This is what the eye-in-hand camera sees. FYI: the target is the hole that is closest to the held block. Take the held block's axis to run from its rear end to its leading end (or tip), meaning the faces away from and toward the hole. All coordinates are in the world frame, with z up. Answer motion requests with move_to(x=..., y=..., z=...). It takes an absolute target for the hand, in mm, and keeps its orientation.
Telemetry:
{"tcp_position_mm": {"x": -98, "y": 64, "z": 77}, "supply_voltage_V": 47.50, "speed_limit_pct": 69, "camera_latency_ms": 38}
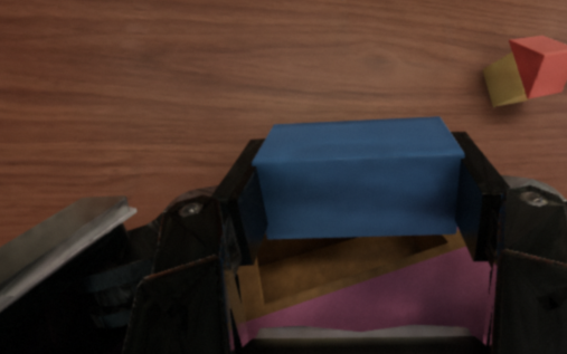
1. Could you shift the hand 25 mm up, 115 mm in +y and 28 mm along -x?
move_to(x=-126, y=179, z=102)
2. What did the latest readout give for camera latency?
38 ms
